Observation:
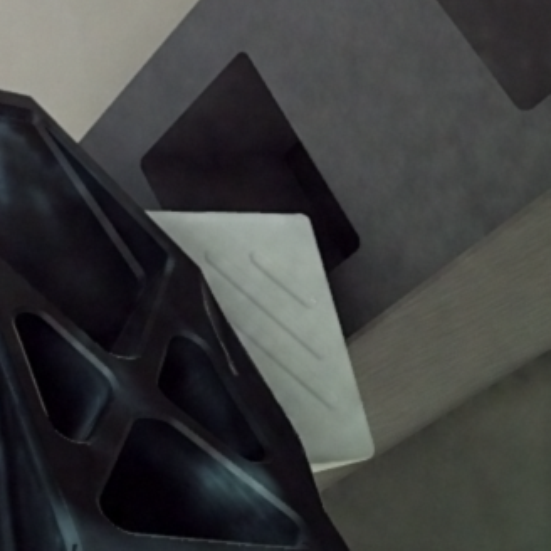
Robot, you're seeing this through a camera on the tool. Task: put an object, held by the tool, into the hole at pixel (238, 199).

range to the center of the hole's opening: 11.5 cm
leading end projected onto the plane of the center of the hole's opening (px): (310, 349)
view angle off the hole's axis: 44°
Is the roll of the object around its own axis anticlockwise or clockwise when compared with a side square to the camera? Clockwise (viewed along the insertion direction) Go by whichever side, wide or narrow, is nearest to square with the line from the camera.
anticlockwise
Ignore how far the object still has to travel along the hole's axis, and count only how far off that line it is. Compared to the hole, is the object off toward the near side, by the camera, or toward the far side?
Toward the near side, 5.3 mm.
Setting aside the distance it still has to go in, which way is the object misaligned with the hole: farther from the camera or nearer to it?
Nearer
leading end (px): (277, 354)
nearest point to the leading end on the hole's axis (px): (206, 201)
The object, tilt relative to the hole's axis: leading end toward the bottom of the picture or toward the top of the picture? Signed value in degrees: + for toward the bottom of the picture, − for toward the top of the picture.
5
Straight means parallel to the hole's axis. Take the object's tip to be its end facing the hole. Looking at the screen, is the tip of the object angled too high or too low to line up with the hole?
Too low
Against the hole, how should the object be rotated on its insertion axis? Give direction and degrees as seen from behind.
Anticlockwise 13°
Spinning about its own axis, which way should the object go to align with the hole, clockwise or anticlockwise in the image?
It should go anticlockwise.
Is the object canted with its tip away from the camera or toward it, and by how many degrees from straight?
Tip toward the camera, 6°
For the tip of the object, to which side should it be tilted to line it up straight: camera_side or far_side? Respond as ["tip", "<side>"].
["tip", "far_side"]
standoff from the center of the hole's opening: 4.0 mm
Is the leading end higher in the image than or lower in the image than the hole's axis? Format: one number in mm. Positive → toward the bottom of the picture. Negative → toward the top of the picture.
13.6
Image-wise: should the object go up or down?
Up
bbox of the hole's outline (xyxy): [137, 47, 364, 349]
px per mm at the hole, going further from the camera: 8.1
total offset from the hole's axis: 14.6 mm
